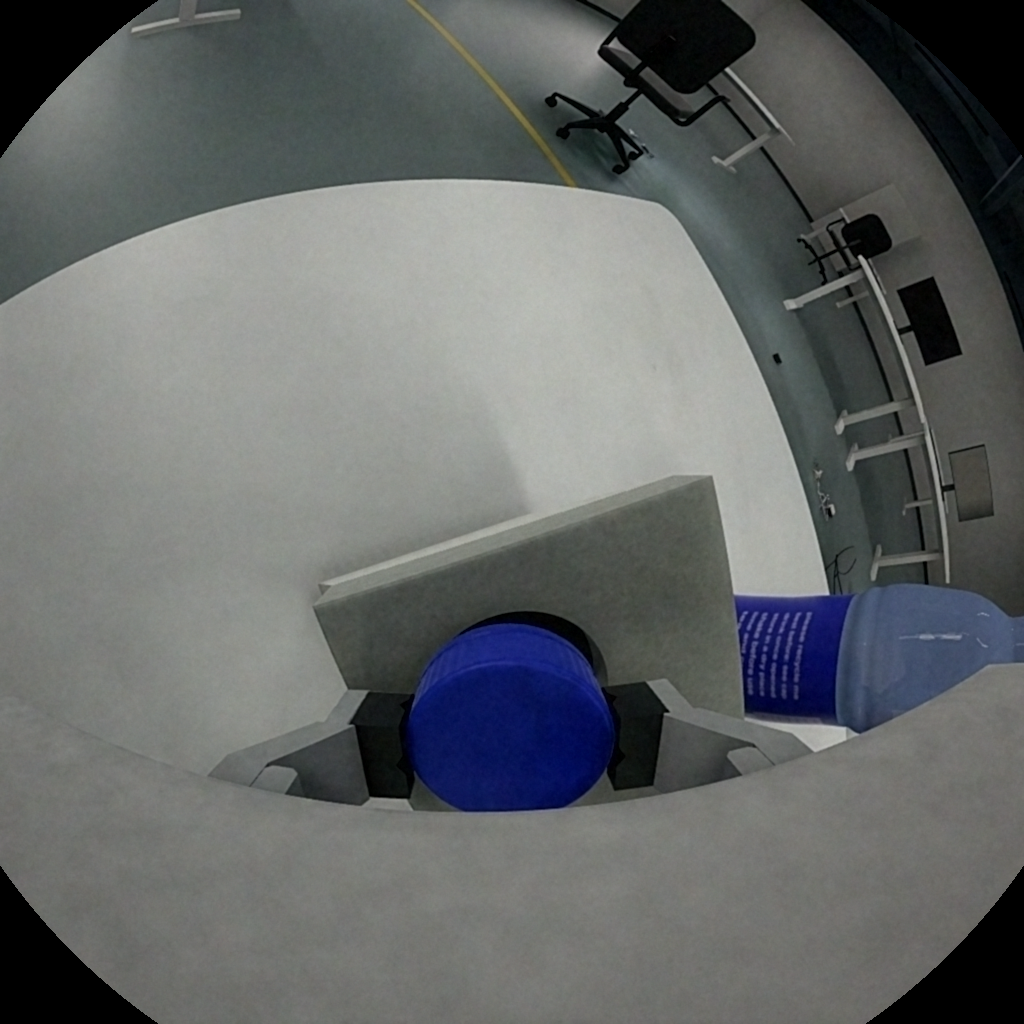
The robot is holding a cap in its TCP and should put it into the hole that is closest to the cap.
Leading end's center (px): (508, 706)
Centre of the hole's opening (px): (519, 698)
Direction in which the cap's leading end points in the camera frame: [-0.03, -0.08, 1.00]
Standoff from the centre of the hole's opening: 6.2 mm
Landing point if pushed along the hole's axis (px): (503, 693)
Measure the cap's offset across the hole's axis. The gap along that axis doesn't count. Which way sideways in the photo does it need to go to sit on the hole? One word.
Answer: right
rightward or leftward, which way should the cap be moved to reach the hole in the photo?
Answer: rightward
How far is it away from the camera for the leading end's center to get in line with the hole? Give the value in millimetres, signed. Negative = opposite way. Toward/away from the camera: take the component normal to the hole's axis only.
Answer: 2.9
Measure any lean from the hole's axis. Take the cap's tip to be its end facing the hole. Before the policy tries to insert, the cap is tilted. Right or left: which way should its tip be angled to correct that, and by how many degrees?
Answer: Left, 8 degrees
